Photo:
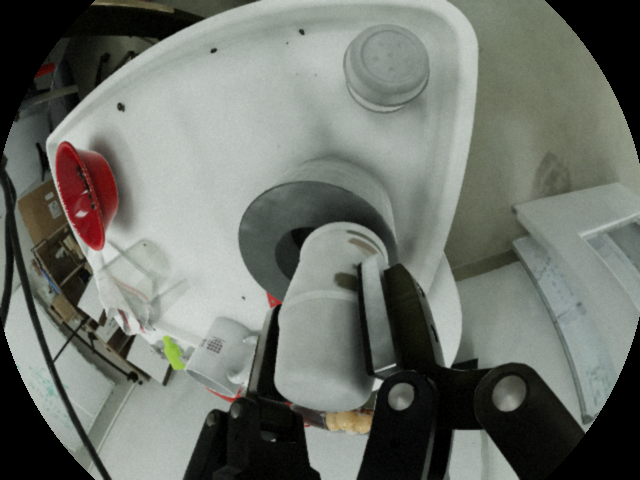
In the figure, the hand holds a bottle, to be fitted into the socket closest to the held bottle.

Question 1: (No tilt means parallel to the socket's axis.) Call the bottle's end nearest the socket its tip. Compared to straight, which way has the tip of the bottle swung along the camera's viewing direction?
Away from the camera
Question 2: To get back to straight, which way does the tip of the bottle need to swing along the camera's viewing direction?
Toward the camera
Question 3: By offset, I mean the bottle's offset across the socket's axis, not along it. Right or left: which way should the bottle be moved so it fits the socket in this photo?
left
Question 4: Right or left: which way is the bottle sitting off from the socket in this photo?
right
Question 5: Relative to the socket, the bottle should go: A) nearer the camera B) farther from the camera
B
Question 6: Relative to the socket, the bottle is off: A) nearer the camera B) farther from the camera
A
